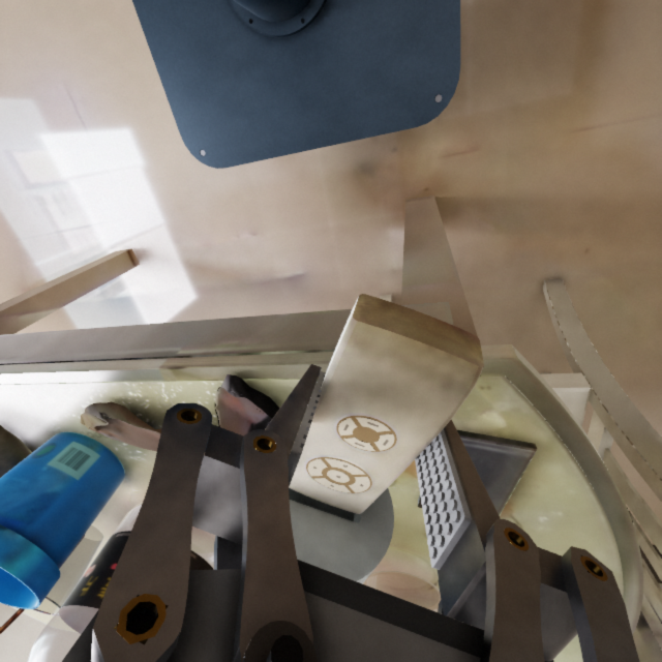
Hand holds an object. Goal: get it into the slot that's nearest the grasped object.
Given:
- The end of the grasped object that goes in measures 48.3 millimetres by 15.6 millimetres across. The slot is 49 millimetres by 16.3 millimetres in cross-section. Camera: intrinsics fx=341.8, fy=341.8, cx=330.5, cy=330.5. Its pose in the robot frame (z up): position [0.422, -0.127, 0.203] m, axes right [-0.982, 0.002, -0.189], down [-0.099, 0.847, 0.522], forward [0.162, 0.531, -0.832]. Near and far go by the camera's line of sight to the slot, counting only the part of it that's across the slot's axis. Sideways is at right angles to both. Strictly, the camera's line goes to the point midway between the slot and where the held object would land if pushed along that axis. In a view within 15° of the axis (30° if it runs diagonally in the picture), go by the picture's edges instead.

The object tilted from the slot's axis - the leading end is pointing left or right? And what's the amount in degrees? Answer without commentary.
Left, 3°
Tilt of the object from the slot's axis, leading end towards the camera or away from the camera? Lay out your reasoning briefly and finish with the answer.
If it were straight, the object would be seen about 33° from end-on
It's seen about 26° from end-on
Its back end leans 33 - 26 = 7° towards the camera, so its leading end points away from the camera
Final answer: Away
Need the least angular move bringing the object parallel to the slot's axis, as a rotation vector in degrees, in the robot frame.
[7, -2, 2]
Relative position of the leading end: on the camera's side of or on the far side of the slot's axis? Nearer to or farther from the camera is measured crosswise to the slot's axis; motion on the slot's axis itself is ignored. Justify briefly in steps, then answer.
Leading end at [323, 491], slot at [322, 496]
Gap along the axis ≈ 2.9 mm
Pushed straight in, it lands at [322, 493]
Its miss has a component of 2.8 px away from the camera
Scale that way ≈ 1.57 px/mm
Offset = 2.8 / 1.57 = 1.8 mm
Final answer: Far side
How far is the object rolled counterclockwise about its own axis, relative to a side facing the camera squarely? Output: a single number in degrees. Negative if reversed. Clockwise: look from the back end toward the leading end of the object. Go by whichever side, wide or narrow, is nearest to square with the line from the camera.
+16
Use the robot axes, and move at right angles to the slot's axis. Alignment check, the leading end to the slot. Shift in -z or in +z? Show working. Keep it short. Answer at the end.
Move right ≈ 0.3 mm, along [-0.95, 0.26, 0.19]
Move away from the camera ≈ -1.8 mm, along [-0.19, 0.05, -0.98]
z: 0.3 × 0.19 + -1.8 × -0.98 = 1.8 mm
Final answer: +z
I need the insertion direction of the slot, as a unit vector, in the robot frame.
[0.26, 0.96, 0.00]
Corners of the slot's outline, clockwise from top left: [286, 470], [363, 497], [360, 524], [278, 495]
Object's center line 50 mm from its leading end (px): [348, 449]
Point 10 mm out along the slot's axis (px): [326, 487]
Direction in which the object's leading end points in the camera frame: [-0.26, 0.71, 0.65]
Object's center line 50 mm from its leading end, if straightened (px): [348, 438]
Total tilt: 7°
